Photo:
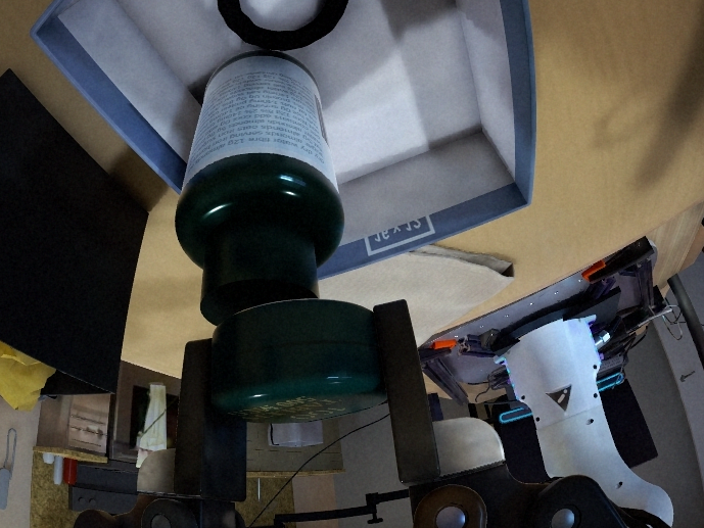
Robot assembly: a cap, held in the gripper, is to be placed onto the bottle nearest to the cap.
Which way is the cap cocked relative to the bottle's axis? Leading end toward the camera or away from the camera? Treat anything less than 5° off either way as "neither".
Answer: neither
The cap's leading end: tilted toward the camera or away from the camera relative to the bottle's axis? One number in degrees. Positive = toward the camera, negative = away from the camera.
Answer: +1.6
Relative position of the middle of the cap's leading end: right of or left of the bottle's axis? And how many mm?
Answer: right, 8.6 mm
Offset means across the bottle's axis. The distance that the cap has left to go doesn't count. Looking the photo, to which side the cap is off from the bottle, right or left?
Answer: Right
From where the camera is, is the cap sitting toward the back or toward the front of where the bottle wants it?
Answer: front
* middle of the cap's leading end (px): (297, 336)
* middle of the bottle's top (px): (260, 311)
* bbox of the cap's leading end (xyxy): [212, 296, 380, 361]
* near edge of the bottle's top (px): (256, 278)
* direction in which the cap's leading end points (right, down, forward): [-0.11, -0.81, 0.58]
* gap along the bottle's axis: 9.2 mm
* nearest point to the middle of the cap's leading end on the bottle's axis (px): (261, 344)
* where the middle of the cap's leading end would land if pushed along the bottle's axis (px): (294, 301)
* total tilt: 2.0°
